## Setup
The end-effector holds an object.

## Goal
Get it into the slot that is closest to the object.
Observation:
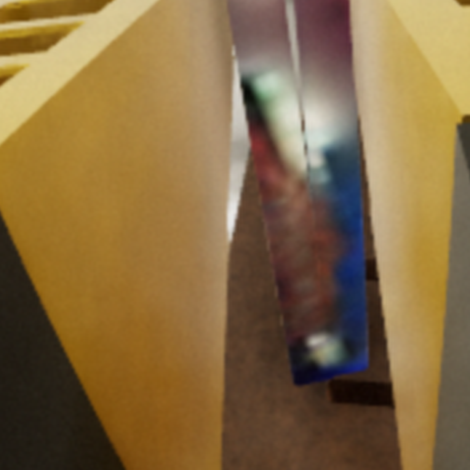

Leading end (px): [330, 372]
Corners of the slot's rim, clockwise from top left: [328, 378], [416, 385], [414, 409], [325, 401]
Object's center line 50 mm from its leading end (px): [295, 66]
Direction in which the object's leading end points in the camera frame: [0.10, 0.83, 0.55]
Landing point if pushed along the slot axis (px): [332, 383]
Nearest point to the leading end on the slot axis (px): [370, 382]
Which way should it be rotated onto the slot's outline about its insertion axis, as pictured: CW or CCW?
CW
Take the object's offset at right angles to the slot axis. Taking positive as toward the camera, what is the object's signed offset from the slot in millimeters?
-2.2 mm
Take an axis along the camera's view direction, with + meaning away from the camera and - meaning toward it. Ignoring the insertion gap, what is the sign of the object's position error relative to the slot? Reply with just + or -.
+
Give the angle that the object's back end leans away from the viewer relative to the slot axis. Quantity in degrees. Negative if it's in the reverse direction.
19
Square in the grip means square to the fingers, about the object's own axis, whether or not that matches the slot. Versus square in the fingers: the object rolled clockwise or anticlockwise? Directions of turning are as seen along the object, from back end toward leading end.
Anticlockwise
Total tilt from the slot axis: 19°
